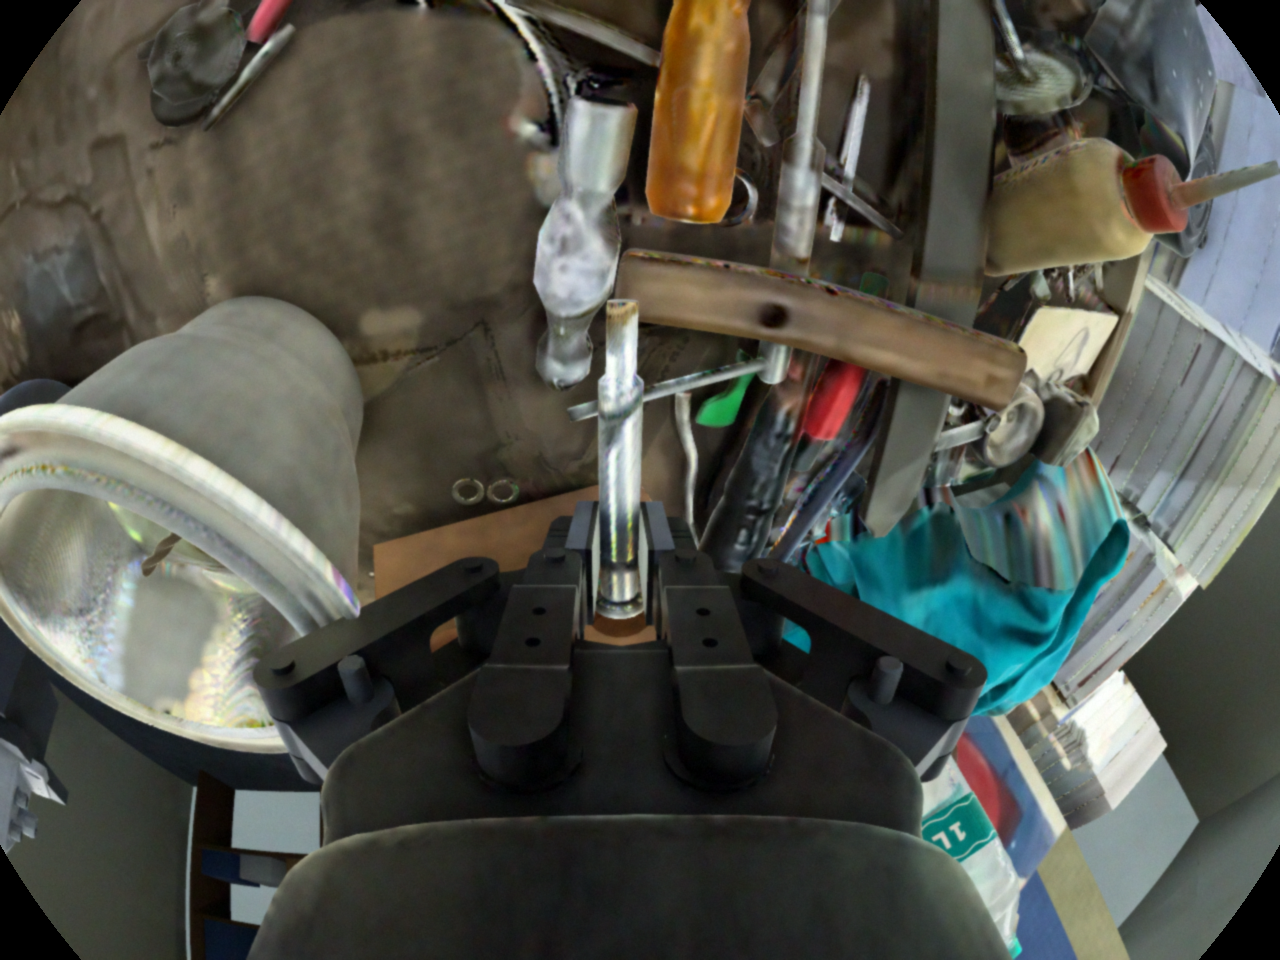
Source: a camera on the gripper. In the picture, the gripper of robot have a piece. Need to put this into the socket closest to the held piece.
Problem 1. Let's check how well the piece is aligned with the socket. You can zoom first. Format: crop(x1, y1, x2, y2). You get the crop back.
crop(470, 410, 810, 750)
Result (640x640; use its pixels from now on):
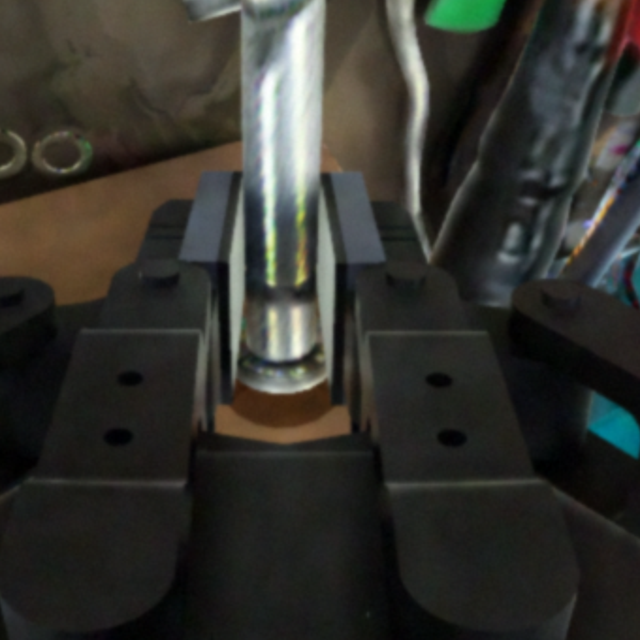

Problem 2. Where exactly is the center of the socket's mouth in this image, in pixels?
(281, 372)

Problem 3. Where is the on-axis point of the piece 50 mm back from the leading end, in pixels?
(282, 106)

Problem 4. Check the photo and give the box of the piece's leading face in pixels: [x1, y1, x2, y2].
[226, 325, 334, 397]

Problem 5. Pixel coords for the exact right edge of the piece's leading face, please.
(335, 358)

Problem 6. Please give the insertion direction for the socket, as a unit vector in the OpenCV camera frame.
[-0.01, 0.76, 0.65]

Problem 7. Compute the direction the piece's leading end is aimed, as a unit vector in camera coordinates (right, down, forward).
[-0.03, 0.89, 0.46]

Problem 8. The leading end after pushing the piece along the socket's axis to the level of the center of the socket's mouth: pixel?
(280, 371)

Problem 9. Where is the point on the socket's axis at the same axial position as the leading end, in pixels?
(281, 360)

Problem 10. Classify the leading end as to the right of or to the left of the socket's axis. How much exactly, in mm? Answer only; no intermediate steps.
Left, 0.1 mm

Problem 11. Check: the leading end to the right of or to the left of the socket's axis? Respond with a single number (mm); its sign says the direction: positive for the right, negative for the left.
-0.1

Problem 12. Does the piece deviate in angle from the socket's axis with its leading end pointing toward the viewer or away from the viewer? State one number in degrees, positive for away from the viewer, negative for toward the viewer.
-13

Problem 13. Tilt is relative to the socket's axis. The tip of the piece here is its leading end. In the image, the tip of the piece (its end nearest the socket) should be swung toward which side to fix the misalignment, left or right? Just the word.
right

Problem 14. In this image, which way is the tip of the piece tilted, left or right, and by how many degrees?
Left, 2 degrees
